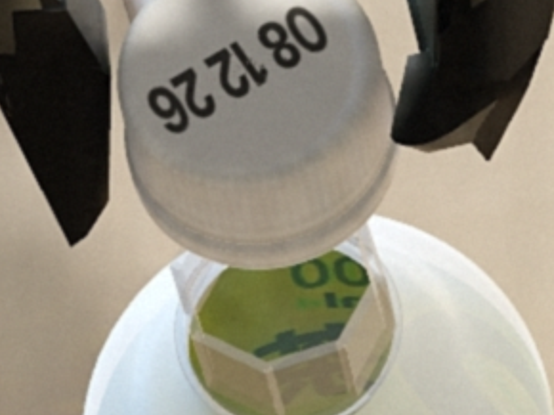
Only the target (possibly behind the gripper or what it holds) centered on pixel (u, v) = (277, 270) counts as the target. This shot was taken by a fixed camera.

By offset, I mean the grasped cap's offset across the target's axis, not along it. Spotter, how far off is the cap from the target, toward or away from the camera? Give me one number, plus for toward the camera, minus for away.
-2.3 mm

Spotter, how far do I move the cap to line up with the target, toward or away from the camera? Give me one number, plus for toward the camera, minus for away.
+2.3 mm

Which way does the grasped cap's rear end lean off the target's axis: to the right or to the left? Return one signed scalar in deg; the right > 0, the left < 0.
+1

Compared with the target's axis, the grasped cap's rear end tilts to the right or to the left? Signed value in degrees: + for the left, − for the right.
-1

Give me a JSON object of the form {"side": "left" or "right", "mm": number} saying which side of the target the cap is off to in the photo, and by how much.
{"side": "right", "mm": 2.4}

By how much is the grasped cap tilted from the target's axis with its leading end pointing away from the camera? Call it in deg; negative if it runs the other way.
-4
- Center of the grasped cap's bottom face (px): (265, 150)
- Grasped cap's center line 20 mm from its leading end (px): (247, 68)
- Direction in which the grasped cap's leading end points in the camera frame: [0.06, 0.48, 0.88]
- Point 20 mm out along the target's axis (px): (259, 206)
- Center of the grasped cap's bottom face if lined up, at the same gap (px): (250, 172)
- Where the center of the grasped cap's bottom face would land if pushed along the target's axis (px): (291, 248)
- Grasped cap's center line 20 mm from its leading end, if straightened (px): (246, 79)
